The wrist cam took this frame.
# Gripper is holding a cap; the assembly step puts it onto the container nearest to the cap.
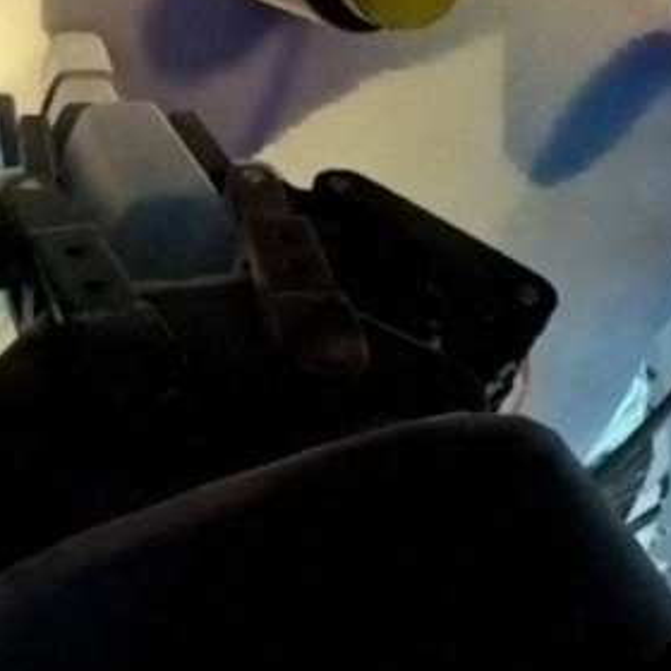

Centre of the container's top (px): (89, 174)
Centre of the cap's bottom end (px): (114, 187)
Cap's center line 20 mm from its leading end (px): (134, 232)
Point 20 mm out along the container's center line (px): (93, 207)
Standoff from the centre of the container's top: 12.5 mm
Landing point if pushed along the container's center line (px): (110, 168)

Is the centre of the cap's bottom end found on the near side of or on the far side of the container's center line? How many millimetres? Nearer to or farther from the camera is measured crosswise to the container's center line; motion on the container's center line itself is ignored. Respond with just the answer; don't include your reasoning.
0.7 mm to the near side

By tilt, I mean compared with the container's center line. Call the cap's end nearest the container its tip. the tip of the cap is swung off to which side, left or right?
left

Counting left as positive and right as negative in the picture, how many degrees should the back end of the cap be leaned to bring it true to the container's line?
6.4°

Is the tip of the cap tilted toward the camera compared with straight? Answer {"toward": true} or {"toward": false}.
{"toward": true}

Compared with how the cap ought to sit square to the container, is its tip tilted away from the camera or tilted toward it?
Toward it
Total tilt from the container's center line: 9.7°
